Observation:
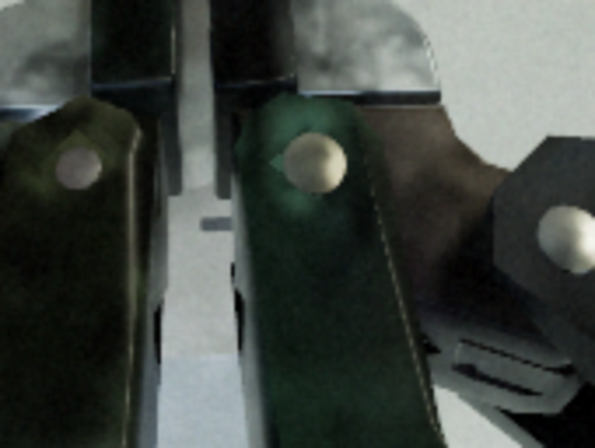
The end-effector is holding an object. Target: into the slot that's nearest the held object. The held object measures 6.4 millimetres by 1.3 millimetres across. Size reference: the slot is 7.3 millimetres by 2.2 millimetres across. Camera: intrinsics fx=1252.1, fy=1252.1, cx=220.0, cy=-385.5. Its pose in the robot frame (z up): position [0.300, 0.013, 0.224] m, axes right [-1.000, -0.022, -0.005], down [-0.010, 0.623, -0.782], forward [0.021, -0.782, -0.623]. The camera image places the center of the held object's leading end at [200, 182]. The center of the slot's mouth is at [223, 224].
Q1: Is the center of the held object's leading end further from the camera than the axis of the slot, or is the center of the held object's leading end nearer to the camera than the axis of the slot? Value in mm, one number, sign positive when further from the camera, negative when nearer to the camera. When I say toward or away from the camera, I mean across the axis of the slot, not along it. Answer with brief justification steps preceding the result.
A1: Bottom at [200, 182], slot at [223, 224]
Gap along the axis ≈ 0.6 mm
Pushed straight in, it lands at [200, 184]
Its miss has a component of 40.2 px further from the camera
Scale that way ≈ 6.18 px/mm
Offset = 40.2 / 6.18 = 6.5 mm
Answer: 6.5
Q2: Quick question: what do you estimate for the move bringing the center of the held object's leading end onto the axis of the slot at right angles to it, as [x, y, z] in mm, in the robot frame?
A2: [-3.8, 6.3, 0.0]
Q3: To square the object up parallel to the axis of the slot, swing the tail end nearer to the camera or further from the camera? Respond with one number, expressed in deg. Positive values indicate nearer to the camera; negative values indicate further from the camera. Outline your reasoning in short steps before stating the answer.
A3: If it were straight, the object would be seen about 27° from end-on
It's seen about 16° from end-on
Its tail end leans 27 - 16 = 11° nearer to the camera, so its bottom points further from the camera
Answer: -11
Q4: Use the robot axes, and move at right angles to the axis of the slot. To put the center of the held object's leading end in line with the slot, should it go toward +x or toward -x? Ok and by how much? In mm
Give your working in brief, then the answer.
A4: Move to the right ≈ 3.5 mm, along [-1.00, -0.05, 0.00]
Move further from the camera ≈ -6.5 mm, along [0.05, -1.00, 0.00]
x: 3.5 × -1.0 + -6.5 × 0.05 = -3.8 mm
Answer: 3.8 mm -x
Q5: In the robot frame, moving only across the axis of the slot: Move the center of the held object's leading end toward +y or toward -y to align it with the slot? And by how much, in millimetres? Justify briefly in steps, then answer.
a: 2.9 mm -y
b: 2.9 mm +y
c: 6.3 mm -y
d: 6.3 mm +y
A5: Move to the right ≈ 3.5 mm, along [-1.00, -0.05, 0.00]
Move further from the camera ≈ -6.5 mm, along [0.05, -1.00, 0.00]
y: 3.5 × -0.05 + -6.5 × -1.0 = 6.3 mm
Answer: d
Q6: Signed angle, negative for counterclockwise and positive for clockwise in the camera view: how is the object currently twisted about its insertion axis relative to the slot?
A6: -14°
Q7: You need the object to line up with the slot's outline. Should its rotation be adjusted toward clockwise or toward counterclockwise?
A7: It should be adjusted toward clockwise.
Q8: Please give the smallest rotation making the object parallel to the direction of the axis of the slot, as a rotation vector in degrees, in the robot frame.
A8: [11, 0, 0]
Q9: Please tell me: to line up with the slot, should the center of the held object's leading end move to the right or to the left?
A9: right
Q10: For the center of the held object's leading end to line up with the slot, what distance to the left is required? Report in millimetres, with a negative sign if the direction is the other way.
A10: -3.5
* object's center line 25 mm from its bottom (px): [198, 130]
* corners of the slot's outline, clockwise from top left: [200, 218], [246, 216], [246, 230], [200, 232]
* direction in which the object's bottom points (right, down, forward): [0.00, 0.65, 0.76]
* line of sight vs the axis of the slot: 26 degrees
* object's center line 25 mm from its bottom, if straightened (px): [198, 99]
